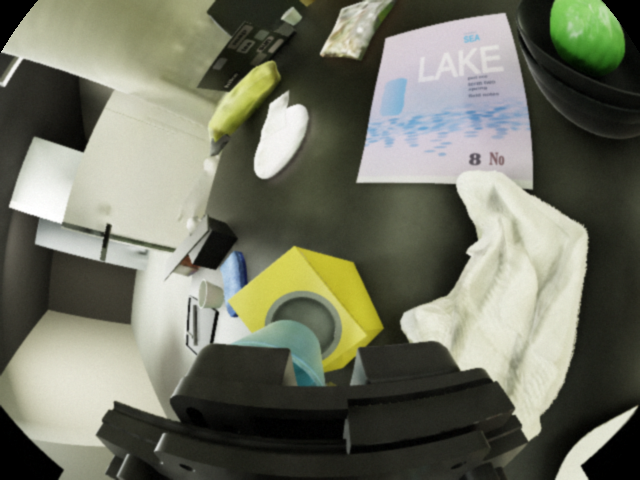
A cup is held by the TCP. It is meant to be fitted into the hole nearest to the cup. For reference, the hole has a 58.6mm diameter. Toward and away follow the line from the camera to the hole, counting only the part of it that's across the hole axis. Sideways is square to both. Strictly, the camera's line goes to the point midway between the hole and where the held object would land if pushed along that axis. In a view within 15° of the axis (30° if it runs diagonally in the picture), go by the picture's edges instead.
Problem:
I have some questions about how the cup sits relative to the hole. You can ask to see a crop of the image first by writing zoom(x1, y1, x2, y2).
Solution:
zoom(220, 270, 380, 430)
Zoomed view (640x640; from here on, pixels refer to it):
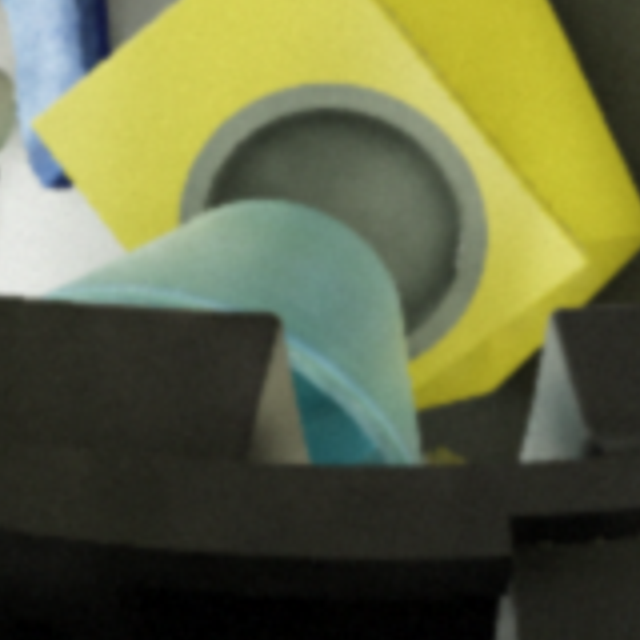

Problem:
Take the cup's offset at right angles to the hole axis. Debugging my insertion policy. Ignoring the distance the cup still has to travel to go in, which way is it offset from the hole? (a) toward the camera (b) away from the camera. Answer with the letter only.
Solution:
b

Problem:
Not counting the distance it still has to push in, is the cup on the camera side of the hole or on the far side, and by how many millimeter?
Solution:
On the far side, 18.6 mm.
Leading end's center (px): (275, 316)
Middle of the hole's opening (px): (330, 236)
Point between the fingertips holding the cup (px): (407, 469)
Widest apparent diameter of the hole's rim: 261 px
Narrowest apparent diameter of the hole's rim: 246 px
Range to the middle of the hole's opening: 23.2 cm

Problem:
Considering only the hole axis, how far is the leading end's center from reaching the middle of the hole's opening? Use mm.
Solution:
Hard to tell at this size: probably 0 to 16 mm. A closer look would help.
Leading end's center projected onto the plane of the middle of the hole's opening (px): (284, 299)
